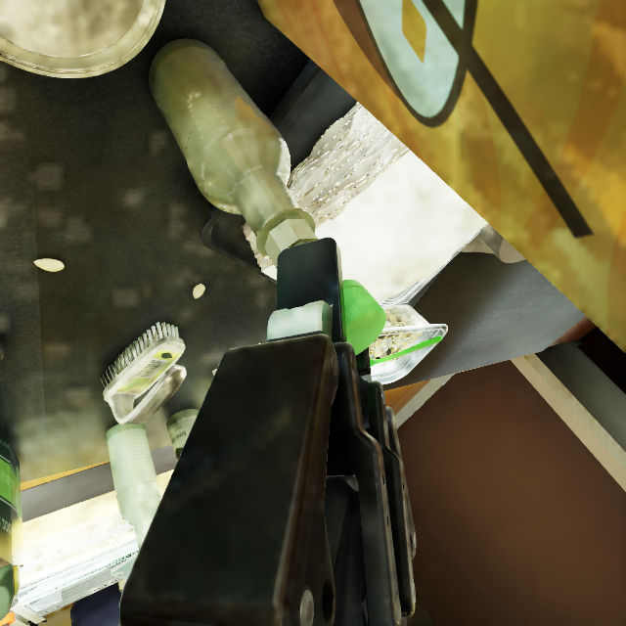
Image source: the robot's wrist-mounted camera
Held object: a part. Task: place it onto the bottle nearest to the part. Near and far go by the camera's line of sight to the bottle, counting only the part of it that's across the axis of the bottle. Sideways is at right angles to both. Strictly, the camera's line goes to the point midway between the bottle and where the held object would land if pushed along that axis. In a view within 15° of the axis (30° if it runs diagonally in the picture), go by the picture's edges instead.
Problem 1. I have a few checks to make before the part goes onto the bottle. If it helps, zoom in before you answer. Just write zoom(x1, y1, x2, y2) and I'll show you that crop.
zoom(250, 190, 410, 350)
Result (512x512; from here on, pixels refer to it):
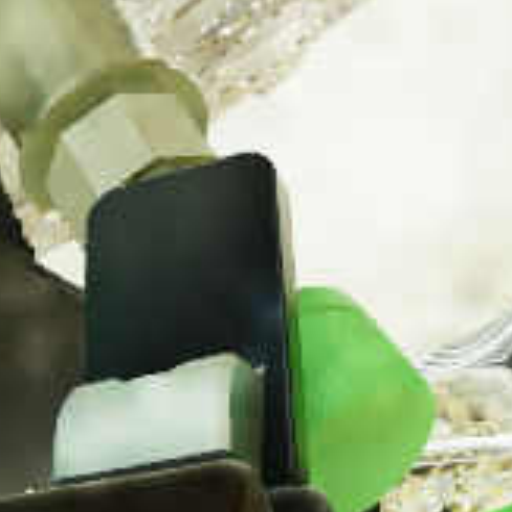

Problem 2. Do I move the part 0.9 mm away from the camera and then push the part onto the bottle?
Not yet. That move goes the wrong way. Swing the part's back end 5 degrees left, pivoting on its leading end. Move the part 0.9 mm towards the camera. Then slide it straight on.
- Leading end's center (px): (264, 373)
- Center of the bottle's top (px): (162, 219)
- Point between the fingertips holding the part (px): (242, 263)
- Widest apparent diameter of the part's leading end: 233 px
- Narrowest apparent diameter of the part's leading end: 119 px
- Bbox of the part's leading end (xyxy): [162, 284, 360, 454]
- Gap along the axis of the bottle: 25.8 mm
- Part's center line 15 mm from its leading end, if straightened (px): (329, 475)
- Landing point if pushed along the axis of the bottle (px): (167, 222)
